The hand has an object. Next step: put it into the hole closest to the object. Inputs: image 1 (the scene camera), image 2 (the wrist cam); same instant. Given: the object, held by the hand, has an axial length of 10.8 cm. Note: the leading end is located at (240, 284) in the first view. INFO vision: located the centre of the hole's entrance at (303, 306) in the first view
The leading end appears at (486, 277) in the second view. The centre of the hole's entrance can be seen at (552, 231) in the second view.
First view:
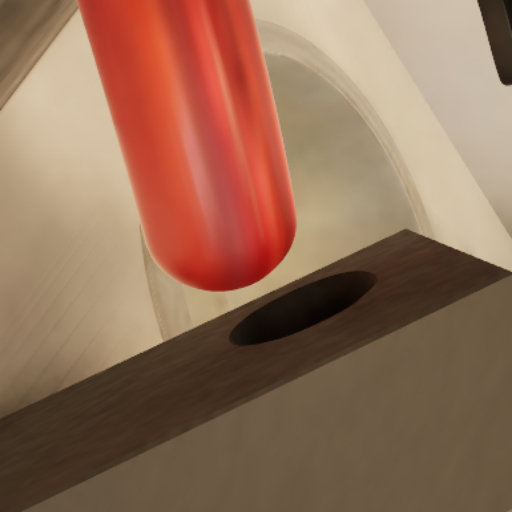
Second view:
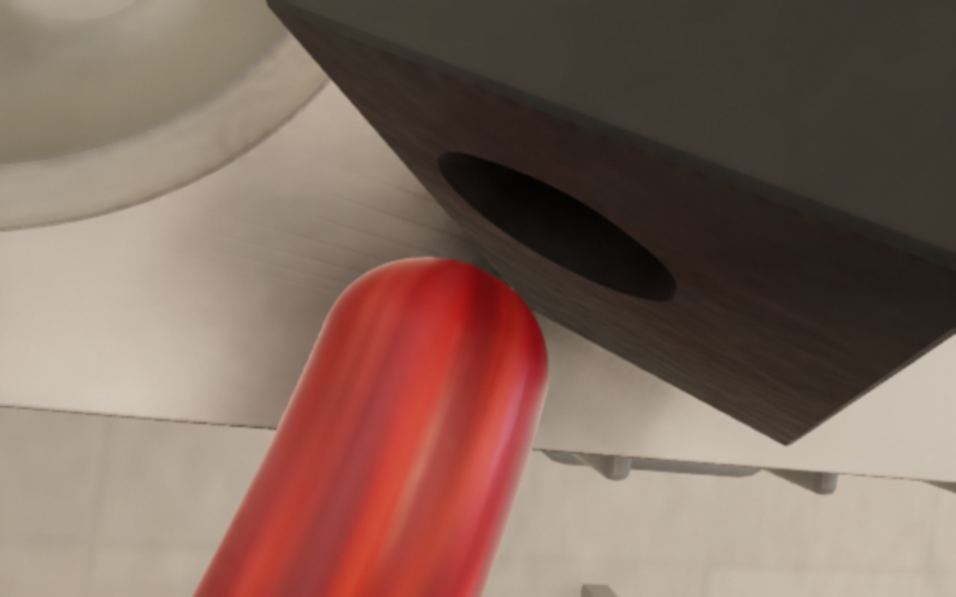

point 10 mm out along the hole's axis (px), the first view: (278, 252)
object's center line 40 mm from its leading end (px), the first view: (172, 54)
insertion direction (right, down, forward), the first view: [0.39, 0.89, 0.22]
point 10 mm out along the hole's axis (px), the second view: (502, 314)
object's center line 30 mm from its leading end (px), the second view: (353, 515)
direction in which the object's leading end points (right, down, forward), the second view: [0.47, -0.84, 0.26]
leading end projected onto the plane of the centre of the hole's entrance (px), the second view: (514, 231)
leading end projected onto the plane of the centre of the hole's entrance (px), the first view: (256, 317)

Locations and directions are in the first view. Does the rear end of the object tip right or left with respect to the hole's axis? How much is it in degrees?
right, 8 deg

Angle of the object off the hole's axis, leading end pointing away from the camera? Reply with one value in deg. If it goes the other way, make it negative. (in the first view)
6

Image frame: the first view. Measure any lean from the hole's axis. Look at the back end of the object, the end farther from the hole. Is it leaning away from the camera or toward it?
Toward it

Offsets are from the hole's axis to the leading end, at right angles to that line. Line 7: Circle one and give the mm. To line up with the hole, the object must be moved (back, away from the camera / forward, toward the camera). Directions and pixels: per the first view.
Forward, toward the camera, 6.9 mm

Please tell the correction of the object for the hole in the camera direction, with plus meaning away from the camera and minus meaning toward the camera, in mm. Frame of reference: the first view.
-6.9 mm

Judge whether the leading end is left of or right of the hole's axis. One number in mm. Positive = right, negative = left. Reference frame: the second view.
-3.6

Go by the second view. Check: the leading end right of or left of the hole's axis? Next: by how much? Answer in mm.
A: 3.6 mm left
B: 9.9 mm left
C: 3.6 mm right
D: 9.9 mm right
A
